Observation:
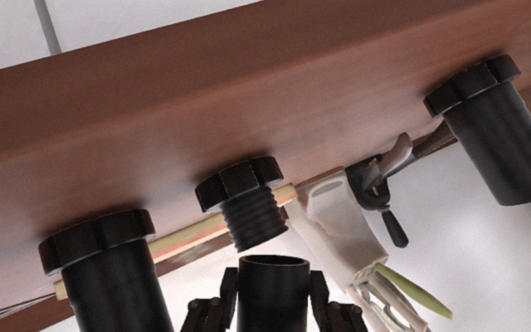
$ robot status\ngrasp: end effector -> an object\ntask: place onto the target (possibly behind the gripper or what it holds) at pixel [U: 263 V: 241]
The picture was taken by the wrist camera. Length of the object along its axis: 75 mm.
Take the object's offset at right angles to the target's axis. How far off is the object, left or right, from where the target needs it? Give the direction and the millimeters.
1.9 mm right
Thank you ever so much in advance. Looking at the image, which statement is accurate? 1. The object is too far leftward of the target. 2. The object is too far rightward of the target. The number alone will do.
2
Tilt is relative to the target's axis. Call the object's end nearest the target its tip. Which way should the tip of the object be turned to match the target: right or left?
Left
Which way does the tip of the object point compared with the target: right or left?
Right
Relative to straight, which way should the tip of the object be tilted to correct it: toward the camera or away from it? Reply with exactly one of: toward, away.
away
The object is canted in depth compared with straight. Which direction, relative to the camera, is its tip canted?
Toward the camera
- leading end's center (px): (274, 259)
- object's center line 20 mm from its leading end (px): (272, 294)
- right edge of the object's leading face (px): (309, 261)
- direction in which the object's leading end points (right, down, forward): [0.05, -0.98, 0.17]
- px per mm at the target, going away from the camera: 0.1
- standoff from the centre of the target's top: 12.6 mm
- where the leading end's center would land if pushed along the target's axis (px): (266, 239)
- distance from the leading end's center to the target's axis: 2.0 mm
